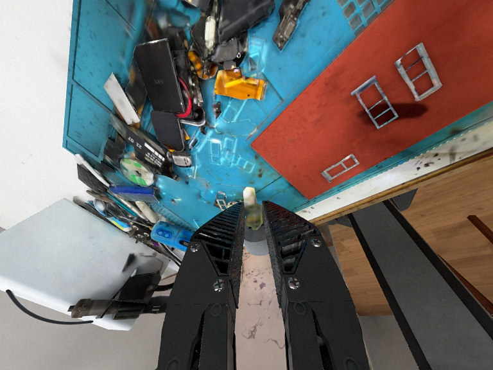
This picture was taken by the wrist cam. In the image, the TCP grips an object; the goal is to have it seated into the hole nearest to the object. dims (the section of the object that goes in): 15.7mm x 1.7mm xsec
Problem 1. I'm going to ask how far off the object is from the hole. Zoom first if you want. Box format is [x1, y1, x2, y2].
[190, 150, 290, 250]
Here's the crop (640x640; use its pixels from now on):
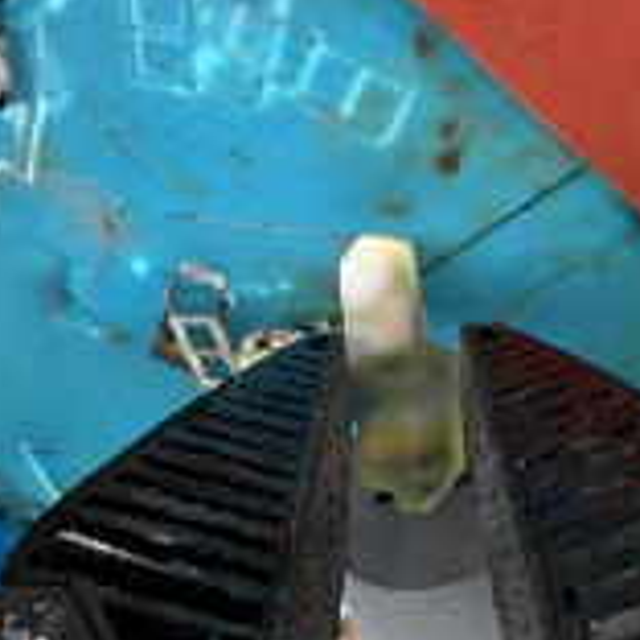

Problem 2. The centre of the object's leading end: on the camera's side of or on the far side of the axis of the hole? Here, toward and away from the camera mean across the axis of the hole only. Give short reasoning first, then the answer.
Leading end at [421, 510], hole at [424, 488]
Gap along the axis ≈ 1.0 mm
Pushed straight in, it lands at [422, 515]
Its miss has a component of 25.0 px towards the camera
Scale that way ≈ 5.29 px/mm
Offset = 25.0 / 5.29 = 4.7 mm
So: Camera's side

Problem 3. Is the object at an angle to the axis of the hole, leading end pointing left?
Yes

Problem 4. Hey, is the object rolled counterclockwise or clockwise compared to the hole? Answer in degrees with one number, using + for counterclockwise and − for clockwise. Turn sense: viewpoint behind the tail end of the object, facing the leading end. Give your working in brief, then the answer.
Across its leading end, its midline runs from [401, 514] to [441, 506]
Matched to the hole, that would run from [401, 514] to [441, 507]
So it's rolled about 1° counterclockwise
So: 1

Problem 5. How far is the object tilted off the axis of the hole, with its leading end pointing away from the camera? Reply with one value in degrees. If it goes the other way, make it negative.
-6

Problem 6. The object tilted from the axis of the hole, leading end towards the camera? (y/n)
Yes

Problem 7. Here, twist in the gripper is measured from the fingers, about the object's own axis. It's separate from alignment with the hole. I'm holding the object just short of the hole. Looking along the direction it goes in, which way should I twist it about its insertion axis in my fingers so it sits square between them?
Clockwise

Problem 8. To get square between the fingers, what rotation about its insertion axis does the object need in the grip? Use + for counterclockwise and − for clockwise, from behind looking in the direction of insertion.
-4°
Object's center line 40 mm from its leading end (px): [367, 272]
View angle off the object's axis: 47°
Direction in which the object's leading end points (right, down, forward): [0.20, 0.88, 0.43]
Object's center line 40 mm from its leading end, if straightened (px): [348, 296]
